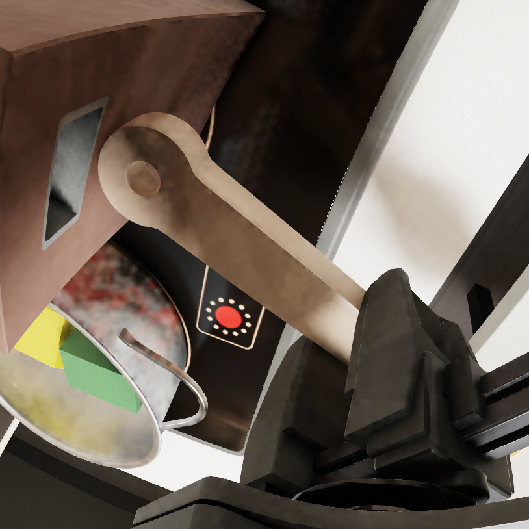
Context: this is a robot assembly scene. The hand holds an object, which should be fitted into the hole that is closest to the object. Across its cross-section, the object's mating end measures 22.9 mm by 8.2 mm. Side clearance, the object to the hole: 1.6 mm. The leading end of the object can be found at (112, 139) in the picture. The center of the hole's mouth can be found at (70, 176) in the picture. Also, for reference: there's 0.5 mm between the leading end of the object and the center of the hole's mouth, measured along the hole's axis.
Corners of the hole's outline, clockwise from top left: (61, 126), (104, 105), (77, 214), (44, 243)
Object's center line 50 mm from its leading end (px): (293, 280)
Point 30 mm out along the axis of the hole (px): (197, 253)
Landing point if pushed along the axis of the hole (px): (110, 138)
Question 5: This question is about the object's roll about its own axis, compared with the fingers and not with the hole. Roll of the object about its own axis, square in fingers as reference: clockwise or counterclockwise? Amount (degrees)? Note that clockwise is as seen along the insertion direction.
Counterclockwise, 3 deg
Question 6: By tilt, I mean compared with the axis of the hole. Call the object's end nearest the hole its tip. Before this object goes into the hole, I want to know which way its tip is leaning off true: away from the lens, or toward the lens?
Toward the lens
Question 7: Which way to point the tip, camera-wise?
Away from the camera.
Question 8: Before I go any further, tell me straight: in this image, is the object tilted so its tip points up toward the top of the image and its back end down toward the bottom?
Yes
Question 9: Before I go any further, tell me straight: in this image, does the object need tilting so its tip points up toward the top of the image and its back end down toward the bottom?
No
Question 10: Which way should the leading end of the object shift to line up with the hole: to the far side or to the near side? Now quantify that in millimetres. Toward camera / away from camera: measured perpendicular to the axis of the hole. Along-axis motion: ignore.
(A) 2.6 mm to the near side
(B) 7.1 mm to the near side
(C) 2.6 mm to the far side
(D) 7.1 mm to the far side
B
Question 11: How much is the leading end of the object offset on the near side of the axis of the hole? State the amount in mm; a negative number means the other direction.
-7.1
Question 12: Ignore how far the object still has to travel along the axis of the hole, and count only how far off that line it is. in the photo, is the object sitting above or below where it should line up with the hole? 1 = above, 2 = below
1
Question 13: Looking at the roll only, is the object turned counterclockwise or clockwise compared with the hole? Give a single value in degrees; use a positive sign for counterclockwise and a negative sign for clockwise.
+1
